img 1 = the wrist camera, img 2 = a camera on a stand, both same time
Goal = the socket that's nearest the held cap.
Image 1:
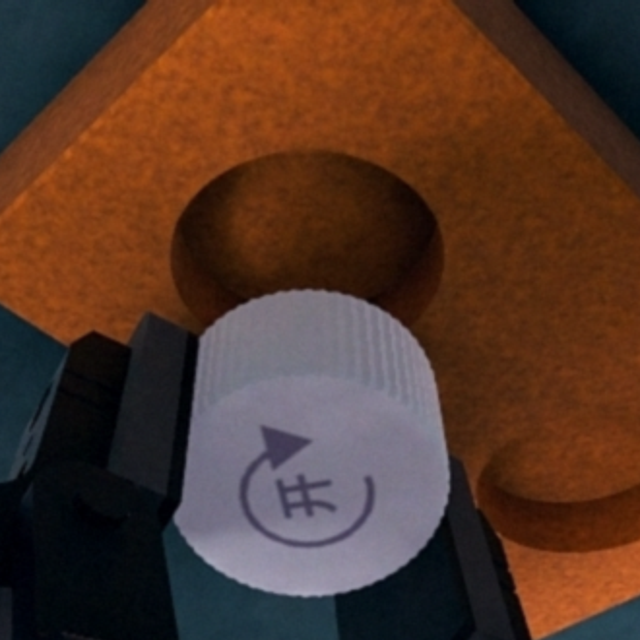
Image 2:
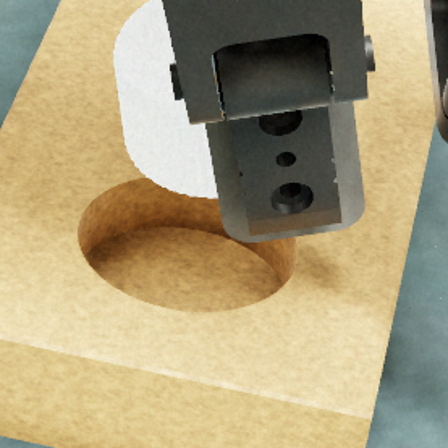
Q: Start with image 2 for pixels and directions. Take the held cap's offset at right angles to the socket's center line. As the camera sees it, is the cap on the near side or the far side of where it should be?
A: the far side
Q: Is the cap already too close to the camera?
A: No
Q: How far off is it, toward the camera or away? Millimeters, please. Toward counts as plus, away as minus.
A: -3 mm
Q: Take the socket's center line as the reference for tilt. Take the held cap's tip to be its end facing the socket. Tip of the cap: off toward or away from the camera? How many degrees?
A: Away, 9°
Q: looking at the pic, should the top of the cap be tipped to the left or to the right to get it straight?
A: right
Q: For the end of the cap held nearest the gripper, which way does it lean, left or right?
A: left
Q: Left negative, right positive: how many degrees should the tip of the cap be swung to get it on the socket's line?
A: -11°
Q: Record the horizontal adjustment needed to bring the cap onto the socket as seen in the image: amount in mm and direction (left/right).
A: 3 mm left
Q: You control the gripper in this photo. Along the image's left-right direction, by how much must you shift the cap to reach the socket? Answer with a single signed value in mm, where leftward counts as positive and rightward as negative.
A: +3 mm
